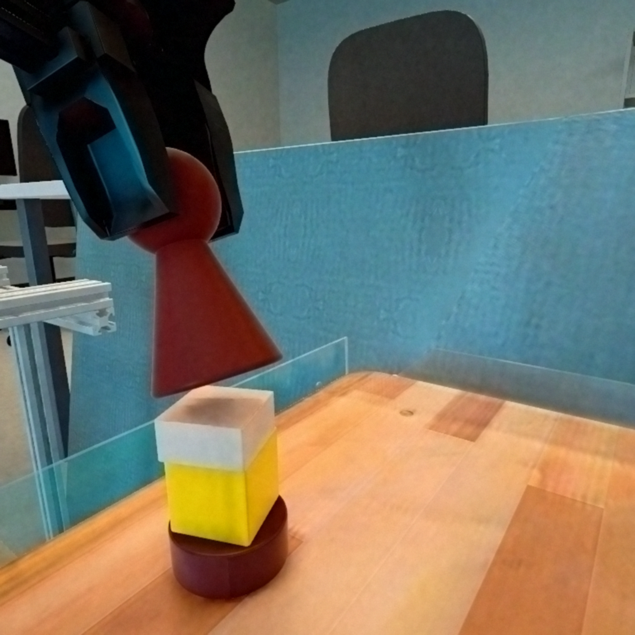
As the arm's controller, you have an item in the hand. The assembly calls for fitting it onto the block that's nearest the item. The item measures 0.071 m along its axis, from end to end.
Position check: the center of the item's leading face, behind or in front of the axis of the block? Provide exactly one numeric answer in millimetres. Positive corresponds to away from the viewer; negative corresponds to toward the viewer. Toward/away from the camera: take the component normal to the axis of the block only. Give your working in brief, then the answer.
Lower end at (220,379), block at (217,404)
Gap along the axis ≈ 11.6 mm
Pushed straight on, it lands at (223,415)
Its miss has a component of 11.9 px toward the viewer
Scale that way ≈ 1.35 px/mm
Offset = 11.9 / 1.35 = 8.8 mm
Answer: -8.8
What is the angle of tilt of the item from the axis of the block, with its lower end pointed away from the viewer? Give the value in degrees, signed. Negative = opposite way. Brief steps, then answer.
If it were straight, the item would be seen about 69° from end-on
It's seen about 89° from end-on
Its tail end leans 89 - 69 = 20° away from the viewer, so its lower end points toward the viewer
Answer: -20
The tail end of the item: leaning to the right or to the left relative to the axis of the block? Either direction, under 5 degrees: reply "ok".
Left
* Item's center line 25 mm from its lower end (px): (197,298)
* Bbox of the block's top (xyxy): [152, 383, 274, 429]
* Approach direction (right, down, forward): [0.01, 0.97, 0.24]
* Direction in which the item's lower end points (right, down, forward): [0.29, 0.96, -0.04]
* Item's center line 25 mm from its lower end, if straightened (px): (215,296)
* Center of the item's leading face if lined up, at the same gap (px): (215,369)
